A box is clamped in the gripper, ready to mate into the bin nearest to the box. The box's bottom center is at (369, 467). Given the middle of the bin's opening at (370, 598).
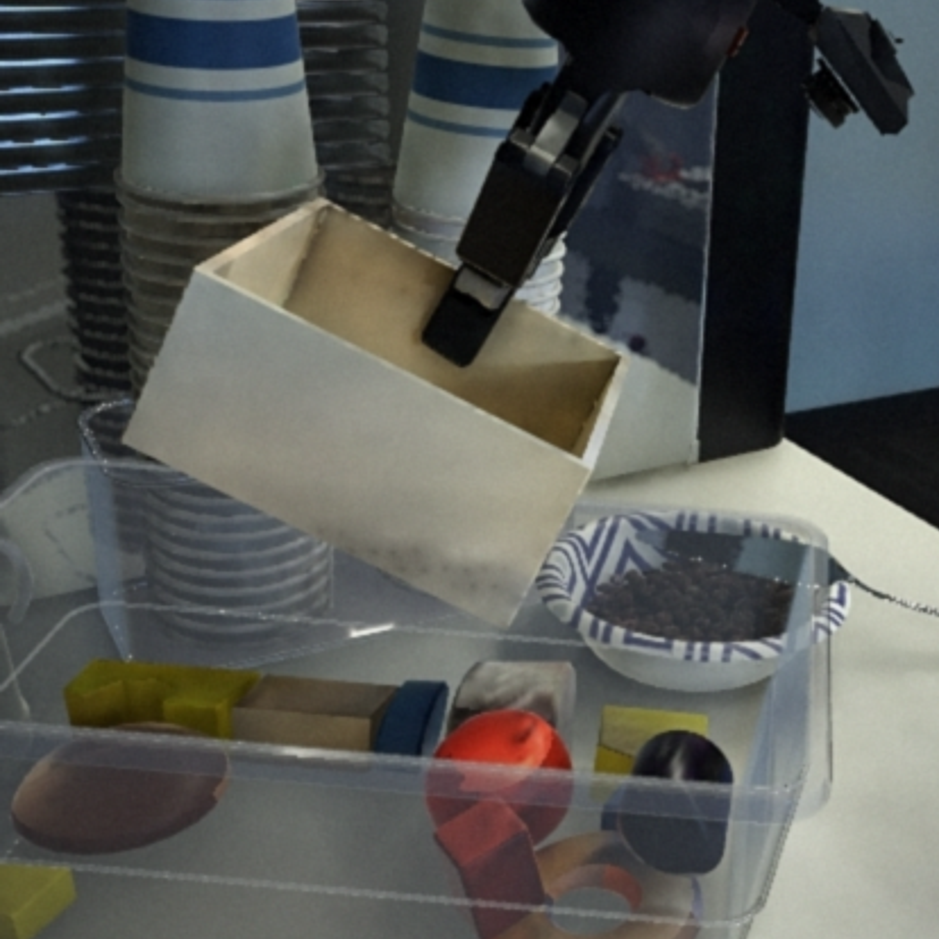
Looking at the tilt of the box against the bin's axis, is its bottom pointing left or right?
Left
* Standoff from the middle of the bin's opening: 50.3 mm
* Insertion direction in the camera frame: [-0.07, 0.92, 0.38]
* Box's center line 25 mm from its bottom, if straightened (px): (368, 401)
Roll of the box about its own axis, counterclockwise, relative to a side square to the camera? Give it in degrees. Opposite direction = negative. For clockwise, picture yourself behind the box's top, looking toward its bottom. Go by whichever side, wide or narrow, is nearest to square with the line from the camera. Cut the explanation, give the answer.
-4.8
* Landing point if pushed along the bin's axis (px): (372, 594)
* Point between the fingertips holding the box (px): (447, 352)
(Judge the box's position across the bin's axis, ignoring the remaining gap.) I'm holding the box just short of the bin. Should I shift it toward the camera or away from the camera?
I should shift it toward the camera.
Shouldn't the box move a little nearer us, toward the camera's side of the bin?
Yes
